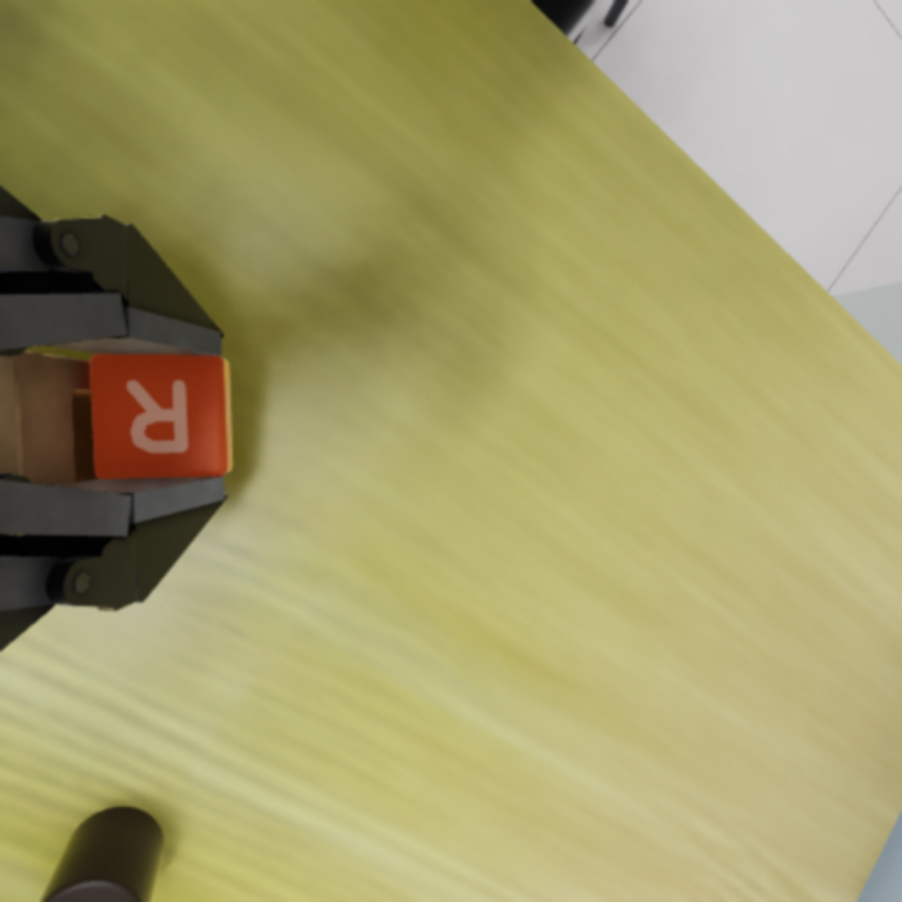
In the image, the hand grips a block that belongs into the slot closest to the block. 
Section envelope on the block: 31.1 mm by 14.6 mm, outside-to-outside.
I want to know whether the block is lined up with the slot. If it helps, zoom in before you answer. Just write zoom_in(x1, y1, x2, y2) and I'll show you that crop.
zoom_in(0, 230, 330, 560)
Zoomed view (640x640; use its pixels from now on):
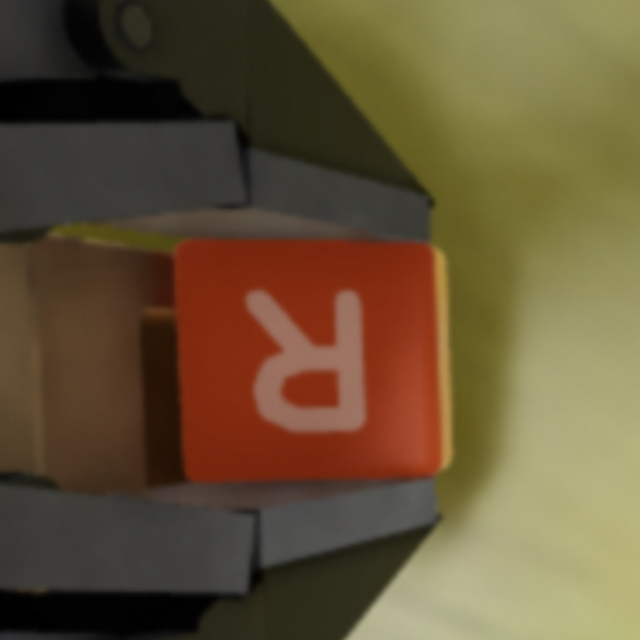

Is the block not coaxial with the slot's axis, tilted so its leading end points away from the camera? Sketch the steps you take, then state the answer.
If it were straight, the block would be seen about 61° from end-on
It's seen about 73° from end-on
Its rear end leans 73 - 61 = 12° away from the camera, so its leading end points toward the camera
Final answer: No

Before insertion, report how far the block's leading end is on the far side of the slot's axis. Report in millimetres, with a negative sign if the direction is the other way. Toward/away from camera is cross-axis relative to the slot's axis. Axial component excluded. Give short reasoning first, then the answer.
Leading end at (192, 362), slot at (180, 435)
Gap along the axis ≈ 1.2 mm
Pushed straight in, it lands at (183, 362)
Its miss has a component of 5.4 px away from the camera
Scale that way ≈ 4.31 px/mm
Offset = 5.4 / 4.31 = 1.3 mm
Final answer: 1.3

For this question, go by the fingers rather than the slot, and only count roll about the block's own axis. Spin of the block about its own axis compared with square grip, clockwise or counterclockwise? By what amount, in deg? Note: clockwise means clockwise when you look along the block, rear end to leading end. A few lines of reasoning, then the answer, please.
Across its leading end, its midline runs from (187, 243) to (198, 480)
Square in the fingers, that would run from (187, 243) to (198, 480)
So it's rolled about 0°
Final answer: 0°

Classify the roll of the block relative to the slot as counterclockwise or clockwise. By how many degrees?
0°

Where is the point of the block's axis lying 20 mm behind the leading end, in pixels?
(356, 360)

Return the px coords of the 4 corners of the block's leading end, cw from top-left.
(168, 238), (204, 247), (215, 474), (180, 485)

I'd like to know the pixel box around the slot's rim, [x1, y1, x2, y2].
[138, 307, 217, 569]

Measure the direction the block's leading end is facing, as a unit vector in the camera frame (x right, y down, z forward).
[-0.98, 0.03, -0.22]

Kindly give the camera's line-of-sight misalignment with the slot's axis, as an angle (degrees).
61

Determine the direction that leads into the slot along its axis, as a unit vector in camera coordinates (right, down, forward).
[-1.00, 0.01, -0.01]

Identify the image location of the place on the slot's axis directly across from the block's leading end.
(189, 435)

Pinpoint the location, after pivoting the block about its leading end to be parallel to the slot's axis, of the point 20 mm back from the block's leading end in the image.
(347, 360)
